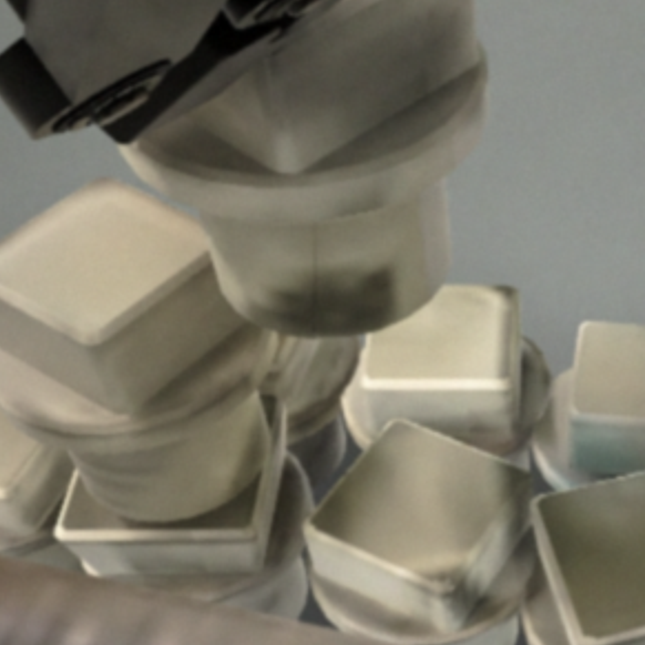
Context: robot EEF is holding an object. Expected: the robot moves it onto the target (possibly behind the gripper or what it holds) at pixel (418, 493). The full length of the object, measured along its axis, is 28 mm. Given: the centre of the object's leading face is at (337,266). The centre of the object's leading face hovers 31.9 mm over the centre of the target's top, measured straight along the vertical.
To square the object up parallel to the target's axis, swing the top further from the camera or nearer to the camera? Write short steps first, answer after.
If it were straight, the object would be seen about 51° from end-on
It's seen about 50° from end-on
Its top leans 51 - 50 = 1° nearer to the camera, so its leading end points further from the camera
So: further
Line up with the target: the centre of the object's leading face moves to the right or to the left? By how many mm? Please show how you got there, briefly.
Leading end at (337,266), target at (418,493)
Gap along the axis ≈ 31.9 mm
Pushed straight on, it lands at (383,502)
Its miss has a component of 36.9 px to the left
Scale that way ≈ 9.53 px/mm
Offset = 36.9 / 9.53 = 3.9 mm
So: right, 3.9 mm
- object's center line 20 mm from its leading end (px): (296,54)
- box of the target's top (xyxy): [296, 409, 535, 587]
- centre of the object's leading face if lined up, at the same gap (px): (382,257)
